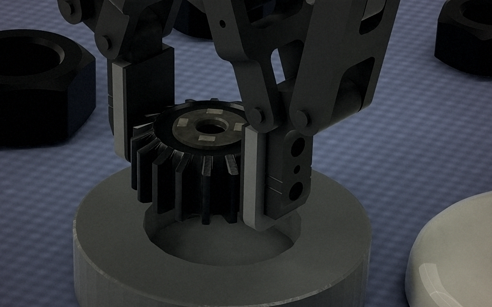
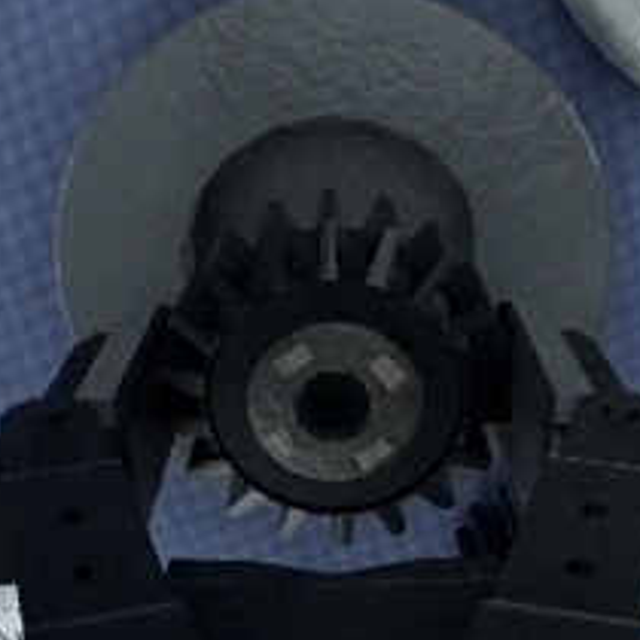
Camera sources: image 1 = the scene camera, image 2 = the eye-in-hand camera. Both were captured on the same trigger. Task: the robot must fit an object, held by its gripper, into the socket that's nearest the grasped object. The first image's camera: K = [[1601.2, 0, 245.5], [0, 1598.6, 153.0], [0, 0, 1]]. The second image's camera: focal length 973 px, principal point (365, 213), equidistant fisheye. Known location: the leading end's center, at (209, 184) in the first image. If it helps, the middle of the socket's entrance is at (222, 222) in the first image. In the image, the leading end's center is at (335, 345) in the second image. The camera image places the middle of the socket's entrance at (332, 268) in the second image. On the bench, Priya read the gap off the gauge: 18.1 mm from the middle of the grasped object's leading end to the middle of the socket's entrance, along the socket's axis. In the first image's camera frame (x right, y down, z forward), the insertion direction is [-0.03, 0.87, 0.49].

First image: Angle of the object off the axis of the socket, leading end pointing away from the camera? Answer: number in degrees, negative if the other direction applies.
0.6
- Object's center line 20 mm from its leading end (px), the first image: (210, 132)
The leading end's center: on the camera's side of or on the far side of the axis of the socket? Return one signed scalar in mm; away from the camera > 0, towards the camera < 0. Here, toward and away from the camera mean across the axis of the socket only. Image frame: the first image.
-5.6
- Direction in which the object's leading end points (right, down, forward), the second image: [-0.03, -0.25, 0.97]
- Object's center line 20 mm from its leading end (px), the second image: (335, 398)
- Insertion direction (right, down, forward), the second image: [-0.02, -0.24, 0.97]
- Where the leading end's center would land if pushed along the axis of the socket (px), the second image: (336, 307)
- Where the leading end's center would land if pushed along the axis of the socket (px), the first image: (208, 230)
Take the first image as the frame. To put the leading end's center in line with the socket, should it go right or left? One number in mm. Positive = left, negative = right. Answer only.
-4.7
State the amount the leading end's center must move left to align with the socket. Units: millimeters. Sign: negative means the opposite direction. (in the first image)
-4.7
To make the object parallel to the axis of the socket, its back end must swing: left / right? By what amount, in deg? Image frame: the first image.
Right, 0.2°
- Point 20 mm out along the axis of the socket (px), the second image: (331, 306)
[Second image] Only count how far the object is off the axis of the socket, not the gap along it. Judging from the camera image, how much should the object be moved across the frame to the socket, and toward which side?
0.7 mm toward the left
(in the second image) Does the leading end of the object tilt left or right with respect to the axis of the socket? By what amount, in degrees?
Left, 0.3°
